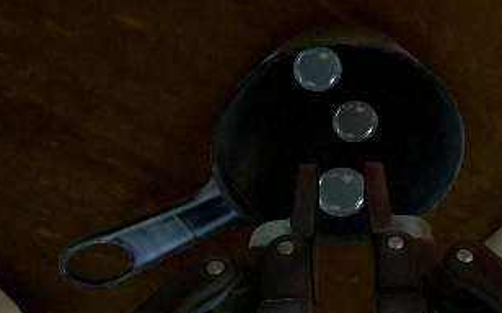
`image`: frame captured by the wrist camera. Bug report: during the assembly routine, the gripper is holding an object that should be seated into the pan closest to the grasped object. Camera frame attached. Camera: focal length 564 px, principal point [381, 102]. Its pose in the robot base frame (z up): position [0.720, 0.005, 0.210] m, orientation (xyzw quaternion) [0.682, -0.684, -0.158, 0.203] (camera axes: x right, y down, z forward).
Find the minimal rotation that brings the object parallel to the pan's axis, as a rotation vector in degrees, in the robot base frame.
[-1, -2, 0]
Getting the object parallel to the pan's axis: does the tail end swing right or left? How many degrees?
0 degrees
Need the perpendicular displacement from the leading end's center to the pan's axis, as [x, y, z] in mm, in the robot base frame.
[10.1, 0.7, 0.0]
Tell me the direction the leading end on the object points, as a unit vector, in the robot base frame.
[-0.04, 0.01, -1.00]
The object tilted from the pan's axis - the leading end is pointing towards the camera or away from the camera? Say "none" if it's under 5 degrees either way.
none
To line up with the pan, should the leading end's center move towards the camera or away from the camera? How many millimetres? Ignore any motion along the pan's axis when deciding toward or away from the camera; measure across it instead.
10.1 mm towards
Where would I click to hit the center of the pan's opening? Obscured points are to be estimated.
[338, 153]
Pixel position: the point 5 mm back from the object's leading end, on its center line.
[341, 194]
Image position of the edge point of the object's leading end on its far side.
[341, 206]
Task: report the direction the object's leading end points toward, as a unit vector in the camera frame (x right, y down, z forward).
[-0.07, -0.46, 0.88]
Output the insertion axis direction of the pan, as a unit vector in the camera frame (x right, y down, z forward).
[-0.06, -0.49, 0.87]
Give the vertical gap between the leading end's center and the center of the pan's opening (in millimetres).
6.0
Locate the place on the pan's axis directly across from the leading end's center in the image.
[338, 163]
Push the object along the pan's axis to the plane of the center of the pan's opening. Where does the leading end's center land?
[341, 176]
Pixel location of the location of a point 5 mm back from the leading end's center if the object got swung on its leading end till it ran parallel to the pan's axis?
[341, 195]
